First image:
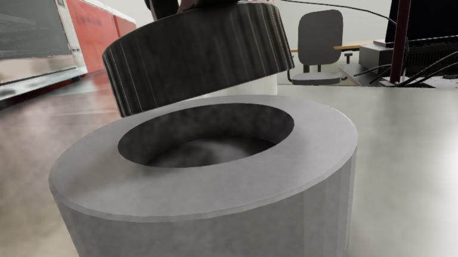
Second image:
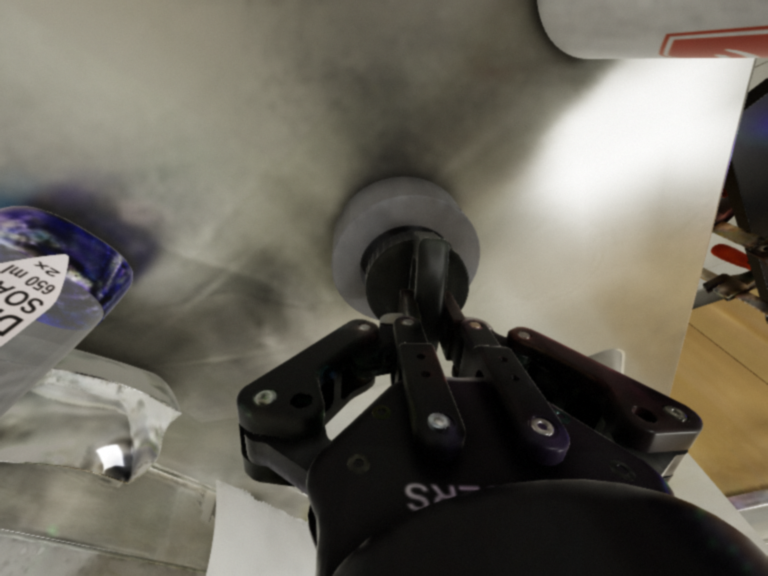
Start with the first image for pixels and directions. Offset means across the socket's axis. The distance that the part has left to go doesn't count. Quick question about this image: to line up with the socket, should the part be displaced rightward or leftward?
It should be displaced leftward.

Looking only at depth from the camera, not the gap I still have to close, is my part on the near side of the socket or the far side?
It's on the far side.

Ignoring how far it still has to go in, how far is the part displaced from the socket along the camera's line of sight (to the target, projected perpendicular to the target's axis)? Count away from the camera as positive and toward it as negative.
+1.5 mm

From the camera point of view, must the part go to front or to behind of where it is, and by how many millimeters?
To front, 1.5 mm

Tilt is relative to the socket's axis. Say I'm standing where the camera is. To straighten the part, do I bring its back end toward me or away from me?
Toward

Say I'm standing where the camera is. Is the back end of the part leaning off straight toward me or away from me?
Away

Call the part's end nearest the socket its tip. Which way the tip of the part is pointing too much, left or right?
It points too much to the right.

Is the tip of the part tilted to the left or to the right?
The tip is tilted to the right.

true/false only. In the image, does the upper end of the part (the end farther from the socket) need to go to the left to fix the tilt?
false
